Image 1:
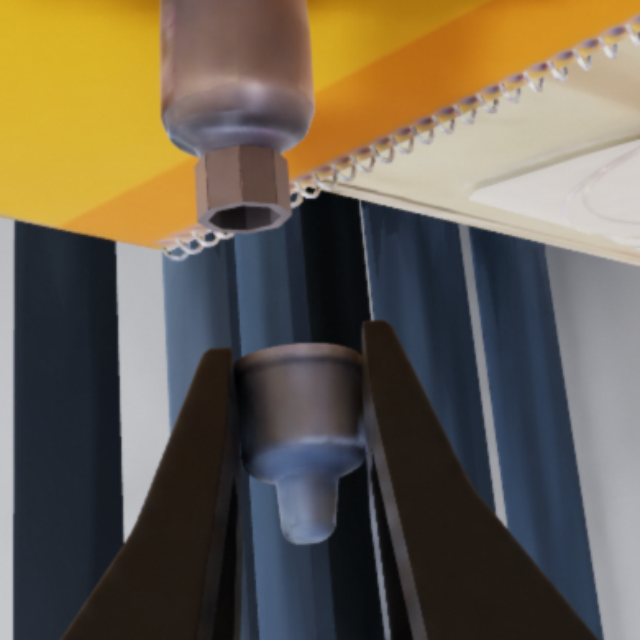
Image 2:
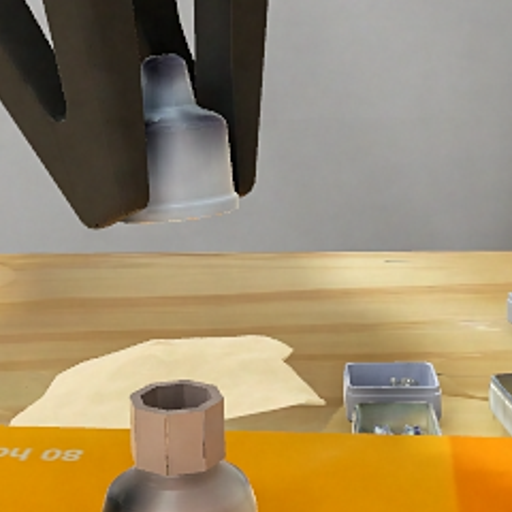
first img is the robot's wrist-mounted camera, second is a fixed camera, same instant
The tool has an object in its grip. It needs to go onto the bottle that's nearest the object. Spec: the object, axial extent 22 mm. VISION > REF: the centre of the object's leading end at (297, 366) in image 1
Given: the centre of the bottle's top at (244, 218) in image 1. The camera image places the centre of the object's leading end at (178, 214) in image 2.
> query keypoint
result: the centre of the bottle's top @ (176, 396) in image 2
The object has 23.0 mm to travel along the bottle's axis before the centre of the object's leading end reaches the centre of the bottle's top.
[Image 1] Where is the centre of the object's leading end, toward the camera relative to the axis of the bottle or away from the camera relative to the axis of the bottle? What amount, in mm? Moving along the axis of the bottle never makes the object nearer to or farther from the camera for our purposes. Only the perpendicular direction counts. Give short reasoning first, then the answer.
Image 1: leading end at (297, 366), bottle at (244, 218)
Image 2: leading end at (178, 214), bottle at (176, 396)
Let g be the gap along the axis, d the offset away from image 1's camera, and s the offset to the right in image 1
s ≈ 5.5 mm
In image 1 it looks 19.2 mm out along the axis: 0.94 g + 0.35 d - 0.01 s = 19.2
In image 2 it looks 24.5 mm out along the axis: 0.93 g - 0.3 d + 0.18 s = 24.5
Solving: g = 23.1 mm, d = -6.9 mm
=> toward, 6.9 mm
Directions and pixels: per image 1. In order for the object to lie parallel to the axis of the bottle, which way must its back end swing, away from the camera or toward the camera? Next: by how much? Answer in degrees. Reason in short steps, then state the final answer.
If it were straight, the object would be seen about 77° from end-on
It's seen about 69° from end-on
Its back end leans 77 - 69 = 8° toward the camera, so its leading end points away from the camera
=> away, 8°
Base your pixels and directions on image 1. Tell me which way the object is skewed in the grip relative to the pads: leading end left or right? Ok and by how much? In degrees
left, 1°
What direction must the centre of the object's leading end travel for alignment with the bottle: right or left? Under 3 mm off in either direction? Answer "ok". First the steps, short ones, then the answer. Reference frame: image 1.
Leading end at (297, 366), bottle at (244, 218)
Gap along the axis ≈ 23.0 mm
Pushed straight on, it lands at (284, 198)
Its miss has a component of 40.6 px right
Scale that way ≈ 7.45 px/mm
Offset = 40.6 / 7.45 = 5.4 mm
=> left
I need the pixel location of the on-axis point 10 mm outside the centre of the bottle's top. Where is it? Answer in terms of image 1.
(249, 287)
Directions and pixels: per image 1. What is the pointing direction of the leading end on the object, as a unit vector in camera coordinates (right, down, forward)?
[-0.13, -0.88, 0.46]
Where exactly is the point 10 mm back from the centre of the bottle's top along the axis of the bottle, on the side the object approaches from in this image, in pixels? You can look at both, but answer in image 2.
(173, 324)
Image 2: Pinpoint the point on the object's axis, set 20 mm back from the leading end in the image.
(162, 70)
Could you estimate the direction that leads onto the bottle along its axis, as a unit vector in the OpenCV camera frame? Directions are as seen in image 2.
[0.03, 0.99, 0.13]
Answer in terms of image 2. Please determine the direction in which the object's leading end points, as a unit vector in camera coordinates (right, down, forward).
[0.11, 0.99, 0.03]
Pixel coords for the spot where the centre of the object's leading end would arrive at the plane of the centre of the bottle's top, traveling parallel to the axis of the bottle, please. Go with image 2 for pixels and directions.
(184, 374)
